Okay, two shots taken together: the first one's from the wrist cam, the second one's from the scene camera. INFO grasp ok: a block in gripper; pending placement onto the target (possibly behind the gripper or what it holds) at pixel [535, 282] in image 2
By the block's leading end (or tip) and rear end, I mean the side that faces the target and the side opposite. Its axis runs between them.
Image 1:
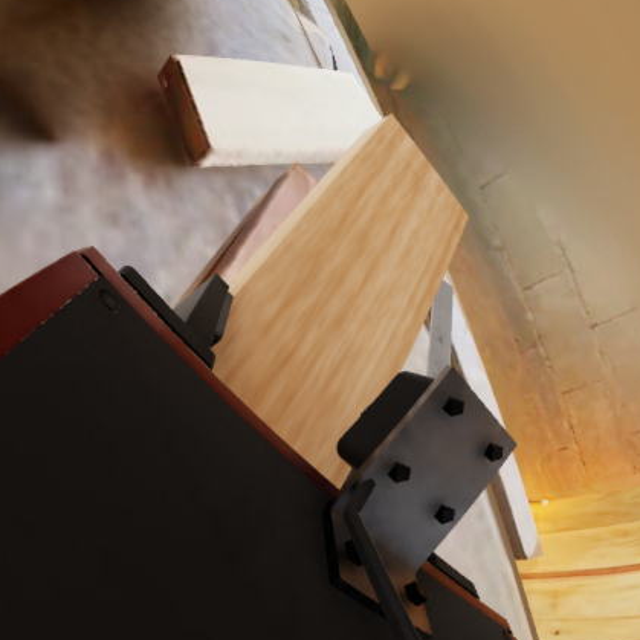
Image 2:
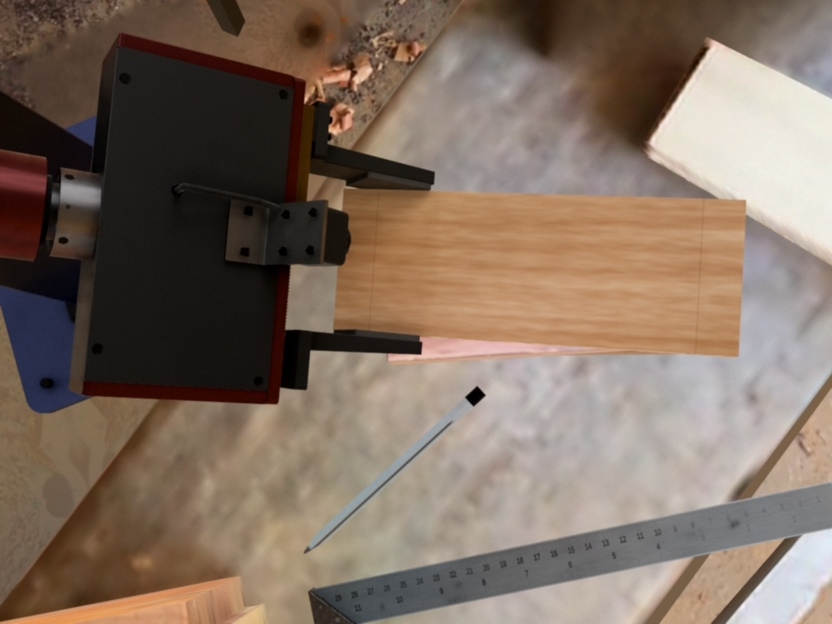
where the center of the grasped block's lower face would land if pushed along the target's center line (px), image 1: [291, 313]

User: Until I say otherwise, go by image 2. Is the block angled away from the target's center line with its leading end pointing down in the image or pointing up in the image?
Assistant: up

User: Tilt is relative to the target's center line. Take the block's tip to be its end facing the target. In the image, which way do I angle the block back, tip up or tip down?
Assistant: Tip down
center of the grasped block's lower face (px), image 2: [533, 272]

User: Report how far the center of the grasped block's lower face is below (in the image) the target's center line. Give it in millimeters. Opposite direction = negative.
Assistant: -0.6
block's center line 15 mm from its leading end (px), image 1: [352, 284]
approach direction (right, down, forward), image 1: [-0.58, 0.43, 0.69]
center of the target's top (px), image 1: [292, 313]
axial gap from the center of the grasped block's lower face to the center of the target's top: 29.1 mm

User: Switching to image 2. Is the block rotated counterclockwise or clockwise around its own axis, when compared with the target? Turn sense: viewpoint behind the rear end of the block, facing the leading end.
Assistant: clockwise

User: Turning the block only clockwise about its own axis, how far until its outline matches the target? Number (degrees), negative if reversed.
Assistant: -8
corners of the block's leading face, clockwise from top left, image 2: [355, 196], [738, 208], [730, 357], [345, 332]

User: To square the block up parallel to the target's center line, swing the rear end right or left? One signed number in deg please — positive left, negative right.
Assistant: -3

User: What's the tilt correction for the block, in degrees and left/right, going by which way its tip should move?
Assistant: 3° left
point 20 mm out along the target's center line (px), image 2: [535, 276]

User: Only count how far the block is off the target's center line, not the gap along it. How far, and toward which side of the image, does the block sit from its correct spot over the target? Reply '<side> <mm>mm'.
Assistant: left 0.9mm

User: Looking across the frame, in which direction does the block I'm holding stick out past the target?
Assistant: To the left.
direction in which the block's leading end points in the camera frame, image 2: [0.20, 0.07, 0.98]
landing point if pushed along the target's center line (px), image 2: [534, 281]
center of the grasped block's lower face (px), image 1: [329, 293]
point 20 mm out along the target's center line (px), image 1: [318, 300]
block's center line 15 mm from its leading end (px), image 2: [531, 269]
